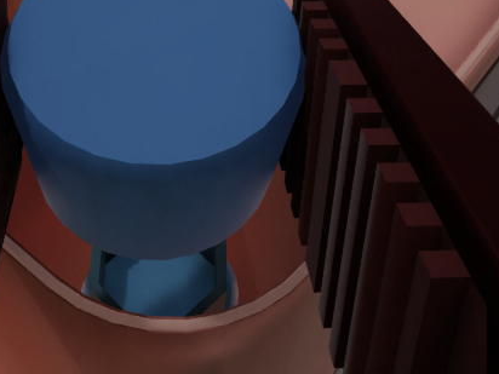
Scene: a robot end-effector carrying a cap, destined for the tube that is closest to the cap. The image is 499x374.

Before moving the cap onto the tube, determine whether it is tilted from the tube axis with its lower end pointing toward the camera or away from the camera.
away
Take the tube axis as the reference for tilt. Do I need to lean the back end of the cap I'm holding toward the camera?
No.
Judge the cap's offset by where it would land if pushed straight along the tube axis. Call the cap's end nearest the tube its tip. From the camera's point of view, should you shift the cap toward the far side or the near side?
The far side
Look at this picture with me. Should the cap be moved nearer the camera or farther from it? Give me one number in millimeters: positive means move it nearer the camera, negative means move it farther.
-1.8 mm
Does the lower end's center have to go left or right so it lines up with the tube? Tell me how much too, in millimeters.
right, 0.2 mm
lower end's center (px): (155,157)
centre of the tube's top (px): (158,261)
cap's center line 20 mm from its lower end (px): (155,45)
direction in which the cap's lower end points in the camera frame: [-0.05, 0.59, 0.81]
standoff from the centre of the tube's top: 28.8 mm
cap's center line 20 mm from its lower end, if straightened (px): (152,33)
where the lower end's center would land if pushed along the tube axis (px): (157,273)
